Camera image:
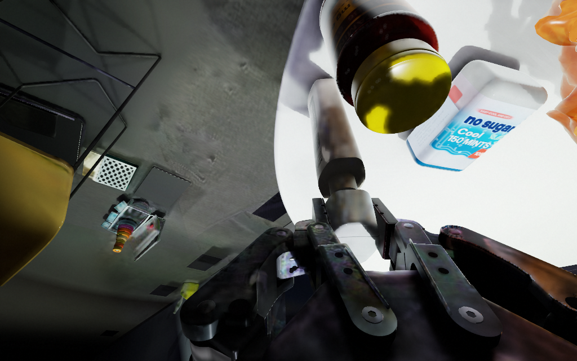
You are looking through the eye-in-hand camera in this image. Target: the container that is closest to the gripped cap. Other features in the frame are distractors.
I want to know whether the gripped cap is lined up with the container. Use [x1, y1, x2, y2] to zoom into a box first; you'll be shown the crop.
[290, 170, 400, 280]
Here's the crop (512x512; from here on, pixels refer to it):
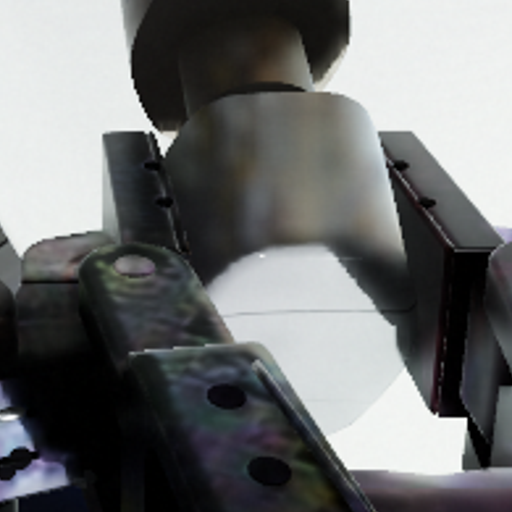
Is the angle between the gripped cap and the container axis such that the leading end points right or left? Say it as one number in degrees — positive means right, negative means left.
1
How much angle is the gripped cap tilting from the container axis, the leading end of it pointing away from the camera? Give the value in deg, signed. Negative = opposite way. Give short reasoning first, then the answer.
Leading end at (262, 205)
20 mm back along its center line: (288, 336)
If it were straight, that would be at (292, 343)
The difference has a component of 6.5 px toward the camera
At about 3.47 px/mm, that's 6.5 / 3.47 = 1.9 mm
Its rear end leans asin(1.9 / 20) = 5° that way, so its leading end points away from the camera
Answer: 5
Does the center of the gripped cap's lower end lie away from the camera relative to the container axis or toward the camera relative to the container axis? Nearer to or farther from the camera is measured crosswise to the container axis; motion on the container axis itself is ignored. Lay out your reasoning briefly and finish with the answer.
Leading end at (262, 205), container at (256, 122)
Gap along the axis ≈ 12.0 mm
Pushed straight on, it lands at (247, 132)
Its miss has a component of 8.2 px away from the camera
Scale that way ≈ 4.02 px/mm
Offset = 8.2 / 4.02 = 2.0 mm
Answer: away
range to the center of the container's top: 16.9 cm
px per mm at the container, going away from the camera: 4.1
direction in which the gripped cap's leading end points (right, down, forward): [0.00, -0.71, 0.70]
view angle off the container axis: 56°
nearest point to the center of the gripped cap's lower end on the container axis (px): (272, 195)
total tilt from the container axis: 5°
